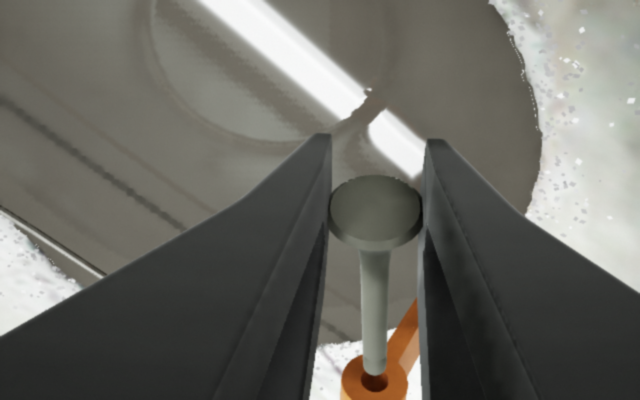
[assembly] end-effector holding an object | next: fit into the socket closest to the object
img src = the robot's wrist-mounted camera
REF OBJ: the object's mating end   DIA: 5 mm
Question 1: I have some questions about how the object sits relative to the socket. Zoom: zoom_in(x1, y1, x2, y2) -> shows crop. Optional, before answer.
zoom_in(310, 230, 480, 400)
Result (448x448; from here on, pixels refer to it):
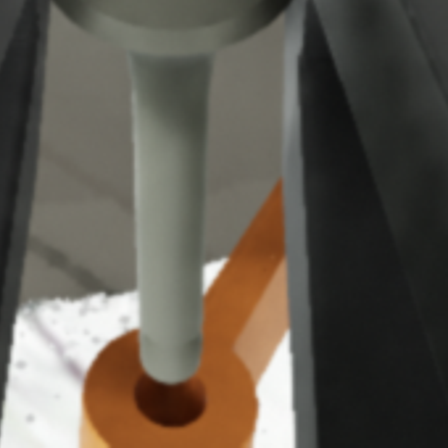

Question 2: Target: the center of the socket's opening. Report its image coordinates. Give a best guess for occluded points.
(170, 395)

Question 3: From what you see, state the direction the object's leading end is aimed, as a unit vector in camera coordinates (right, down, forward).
[0.06, 0.67, 0.74]

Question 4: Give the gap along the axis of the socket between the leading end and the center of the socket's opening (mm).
6.0 mm

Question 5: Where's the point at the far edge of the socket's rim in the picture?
(174, 365)

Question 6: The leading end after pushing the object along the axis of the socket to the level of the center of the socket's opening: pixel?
(165, 400)

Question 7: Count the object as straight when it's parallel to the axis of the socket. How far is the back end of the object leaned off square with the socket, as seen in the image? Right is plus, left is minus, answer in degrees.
-3°

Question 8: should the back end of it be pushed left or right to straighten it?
right

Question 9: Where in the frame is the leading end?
(170, 356)

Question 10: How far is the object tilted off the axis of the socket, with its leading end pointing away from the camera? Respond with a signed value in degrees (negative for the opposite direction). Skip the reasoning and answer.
7

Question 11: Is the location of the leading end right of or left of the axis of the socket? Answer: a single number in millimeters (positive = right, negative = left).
-0.4
